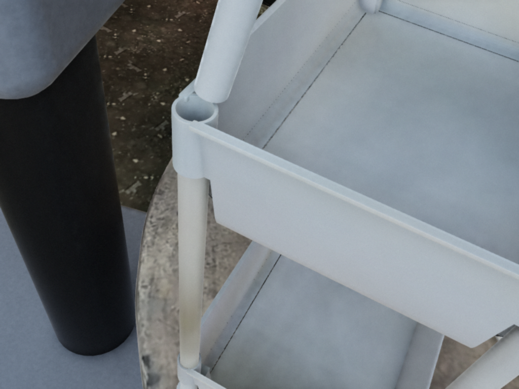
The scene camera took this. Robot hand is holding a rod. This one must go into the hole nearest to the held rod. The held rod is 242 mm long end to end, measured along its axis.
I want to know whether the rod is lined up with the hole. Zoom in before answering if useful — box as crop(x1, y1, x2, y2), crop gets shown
crop(100, 0, 290, 190)
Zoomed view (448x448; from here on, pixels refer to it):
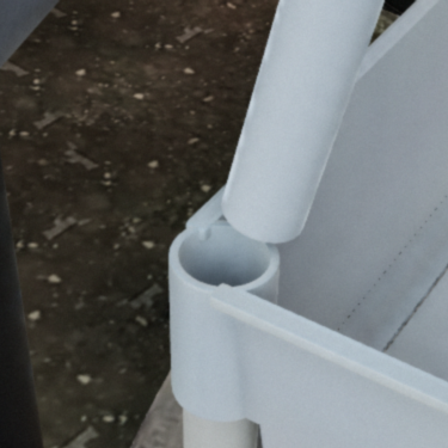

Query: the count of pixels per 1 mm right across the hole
6.1

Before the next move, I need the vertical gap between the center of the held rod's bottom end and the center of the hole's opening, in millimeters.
2.8

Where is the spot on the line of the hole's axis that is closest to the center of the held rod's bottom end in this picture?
(225,242)

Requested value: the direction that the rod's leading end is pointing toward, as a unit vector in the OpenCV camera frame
[-0.31, 0.62, 0.72]

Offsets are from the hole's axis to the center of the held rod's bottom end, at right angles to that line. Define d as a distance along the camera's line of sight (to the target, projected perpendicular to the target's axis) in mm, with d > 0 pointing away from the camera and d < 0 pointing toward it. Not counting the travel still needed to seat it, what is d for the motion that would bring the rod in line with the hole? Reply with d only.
-7.4

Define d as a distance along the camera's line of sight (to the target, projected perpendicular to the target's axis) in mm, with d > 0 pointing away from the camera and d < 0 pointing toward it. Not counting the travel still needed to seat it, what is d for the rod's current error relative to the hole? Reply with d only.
7.4

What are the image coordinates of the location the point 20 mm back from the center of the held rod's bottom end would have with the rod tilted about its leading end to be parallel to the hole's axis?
(267,113)

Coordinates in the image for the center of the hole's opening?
(224,255)

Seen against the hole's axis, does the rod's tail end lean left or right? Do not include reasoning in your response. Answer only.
Right

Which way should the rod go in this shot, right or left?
It should go left.

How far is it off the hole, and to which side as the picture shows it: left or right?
6.0 mm to the right

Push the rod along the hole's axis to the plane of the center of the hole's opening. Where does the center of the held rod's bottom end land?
(261,228)

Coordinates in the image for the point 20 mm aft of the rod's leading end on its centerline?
(294,117)

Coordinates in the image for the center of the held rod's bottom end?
(262,215)
